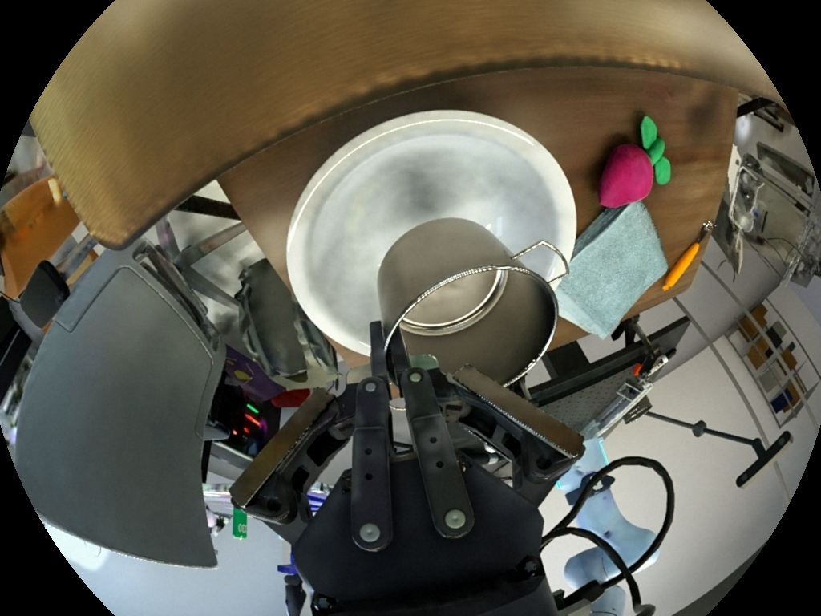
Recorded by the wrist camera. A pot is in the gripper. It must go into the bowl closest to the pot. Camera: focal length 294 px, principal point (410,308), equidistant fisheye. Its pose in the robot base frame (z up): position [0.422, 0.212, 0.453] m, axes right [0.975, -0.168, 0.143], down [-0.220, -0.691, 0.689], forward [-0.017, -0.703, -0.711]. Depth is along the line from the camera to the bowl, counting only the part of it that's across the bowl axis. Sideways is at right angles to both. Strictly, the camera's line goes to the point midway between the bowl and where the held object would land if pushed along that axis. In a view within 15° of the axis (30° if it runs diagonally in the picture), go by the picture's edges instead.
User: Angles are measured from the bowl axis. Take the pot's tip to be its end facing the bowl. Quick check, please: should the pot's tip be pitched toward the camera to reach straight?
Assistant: Yes
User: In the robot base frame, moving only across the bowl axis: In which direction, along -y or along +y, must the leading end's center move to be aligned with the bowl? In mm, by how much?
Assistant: 3.0 mm +y
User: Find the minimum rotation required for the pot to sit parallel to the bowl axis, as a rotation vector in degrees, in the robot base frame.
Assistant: [6, -3, 0]
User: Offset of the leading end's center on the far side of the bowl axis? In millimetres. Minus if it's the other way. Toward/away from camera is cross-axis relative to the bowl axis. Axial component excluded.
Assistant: 2.5
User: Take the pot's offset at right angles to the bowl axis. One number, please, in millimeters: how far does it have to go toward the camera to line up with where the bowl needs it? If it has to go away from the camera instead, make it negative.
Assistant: +2.5 mm
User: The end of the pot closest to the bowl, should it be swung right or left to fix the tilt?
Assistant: It should be swung right.
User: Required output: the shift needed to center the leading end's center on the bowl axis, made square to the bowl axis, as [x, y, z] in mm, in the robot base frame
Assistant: [2.5, 3.0, 0.0]
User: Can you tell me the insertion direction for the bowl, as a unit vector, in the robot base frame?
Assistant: [0.00, 0.00, -1.00]
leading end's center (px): (443,279)
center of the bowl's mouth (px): (444,269)
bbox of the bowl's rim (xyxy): [299, 124, 568, 356]
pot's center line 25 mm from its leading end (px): (454,301)
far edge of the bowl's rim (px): (472,346)
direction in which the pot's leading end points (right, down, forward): [-0.18, -0.60, 0.78]
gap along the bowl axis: 6.4 mm
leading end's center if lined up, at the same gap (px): (446,275)
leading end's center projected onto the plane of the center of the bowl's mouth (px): (441,274)
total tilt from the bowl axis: 7°
